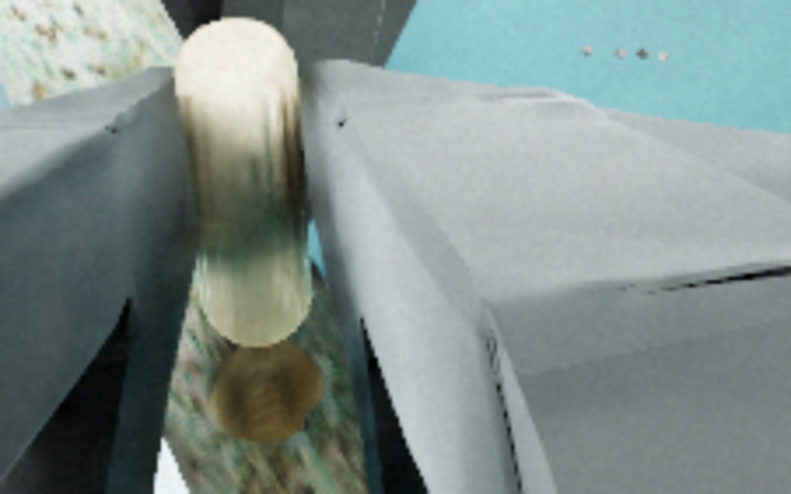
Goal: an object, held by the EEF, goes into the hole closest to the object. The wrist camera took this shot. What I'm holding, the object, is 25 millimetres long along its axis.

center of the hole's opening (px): (266, 388)
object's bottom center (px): (258, 315)
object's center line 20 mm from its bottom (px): (238, 100)
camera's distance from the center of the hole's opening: 12.2 cm
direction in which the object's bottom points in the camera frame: [0.04, 0.85, 0.52]
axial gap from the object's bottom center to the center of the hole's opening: 1.3 mm
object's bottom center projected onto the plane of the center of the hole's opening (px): (259, 326)
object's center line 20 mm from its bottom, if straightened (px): (239, 124)
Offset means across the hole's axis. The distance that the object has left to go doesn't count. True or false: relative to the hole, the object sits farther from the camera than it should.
True
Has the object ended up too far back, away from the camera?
Yes
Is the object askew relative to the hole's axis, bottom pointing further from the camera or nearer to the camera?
nearer
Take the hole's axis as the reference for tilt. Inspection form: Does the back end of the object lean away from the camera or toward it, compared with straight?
The back end leans 6.2° away from the camera.
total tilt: 6.2°
